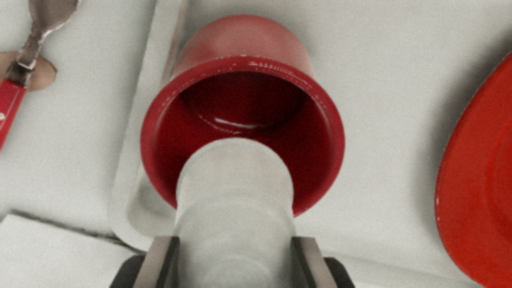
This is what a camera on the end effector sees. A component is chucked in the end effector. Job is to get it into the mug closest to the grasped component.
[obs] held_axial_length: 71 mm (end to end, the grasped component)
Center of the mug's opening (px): [242, 154]
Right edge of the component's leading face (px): [292, 191]
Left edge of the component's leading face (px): [177, 194]
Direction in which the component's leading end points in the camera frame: [-0.04, -0.27, 0.96]
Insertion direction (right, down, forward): [-0.04, -0.54, 0.84]
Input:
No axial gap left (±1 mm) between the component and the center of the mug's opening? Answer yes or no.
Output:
No
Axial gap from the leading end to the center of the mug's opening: 30.0 mm
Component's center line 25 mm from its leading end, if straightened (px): [235, 236]
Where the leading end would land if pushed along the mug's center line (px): [234, 151]
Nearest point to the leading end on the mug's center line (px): [243, 196]
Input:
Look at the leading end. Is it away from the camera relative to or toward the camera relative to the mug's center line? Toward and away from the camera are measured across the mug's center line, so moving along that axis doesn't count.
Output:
Toward
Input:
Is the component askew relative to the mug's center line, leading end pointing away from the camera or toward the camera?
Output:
Away
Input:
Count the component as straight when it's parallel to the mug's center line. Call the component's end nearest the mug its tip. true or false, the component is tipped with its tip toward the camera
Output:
false
